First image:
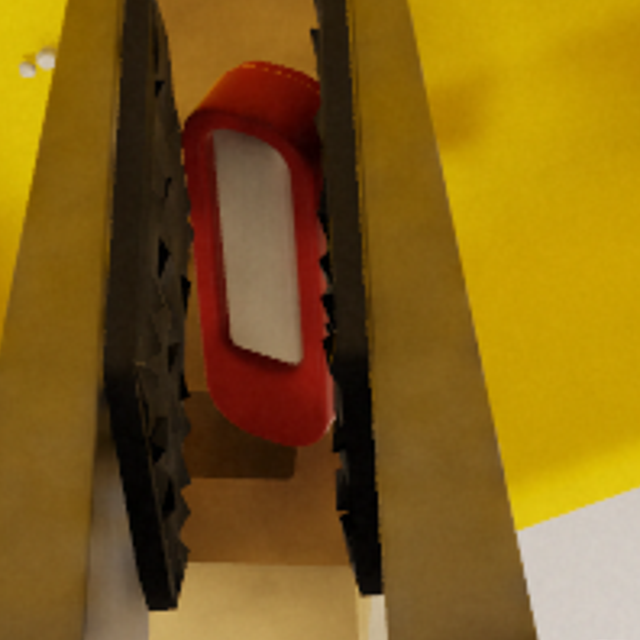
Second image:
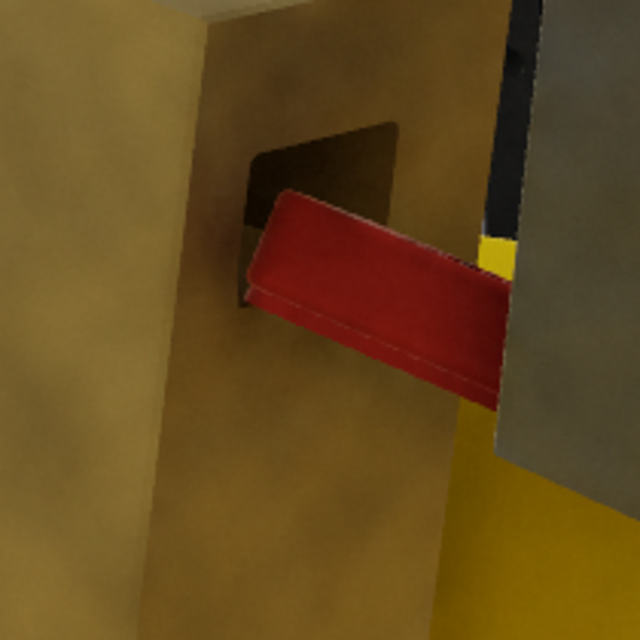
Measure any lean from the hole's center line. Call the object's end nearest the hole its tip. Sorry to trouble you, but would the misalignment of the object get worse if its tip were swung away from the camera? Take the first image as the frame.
No
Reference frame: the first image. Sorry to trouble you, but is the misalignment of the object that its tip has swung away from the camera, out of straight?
No
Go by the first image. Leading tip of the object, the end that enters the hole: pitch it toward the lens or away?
Away
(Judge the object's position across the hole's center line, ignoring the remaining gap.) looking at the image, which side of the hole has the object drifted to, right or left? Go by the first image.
right
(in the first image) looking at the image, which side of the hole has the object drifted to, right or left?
right
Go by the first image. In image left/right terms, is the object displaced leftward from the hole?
No
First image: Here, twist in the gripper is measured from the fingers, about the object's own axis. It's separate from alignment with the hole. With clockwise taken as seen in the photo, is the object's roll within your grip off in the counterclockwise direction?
No
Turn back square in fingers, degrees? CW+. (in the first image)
-27°
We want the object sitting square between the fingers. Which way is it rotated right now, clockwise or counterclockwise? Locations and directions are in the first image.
Right now it's rotated clockwise, by 27°.
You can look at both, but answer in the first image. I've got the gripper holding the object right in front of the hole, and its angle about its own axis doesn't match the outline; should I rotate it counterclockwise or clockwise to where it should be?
Rotate it 22° counterclockwise.
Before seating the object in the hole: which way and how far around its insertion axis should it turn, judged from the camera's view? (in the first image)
counterclockwise 22°
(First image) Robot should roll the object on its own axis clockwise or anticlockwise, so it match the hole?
anticlockwise
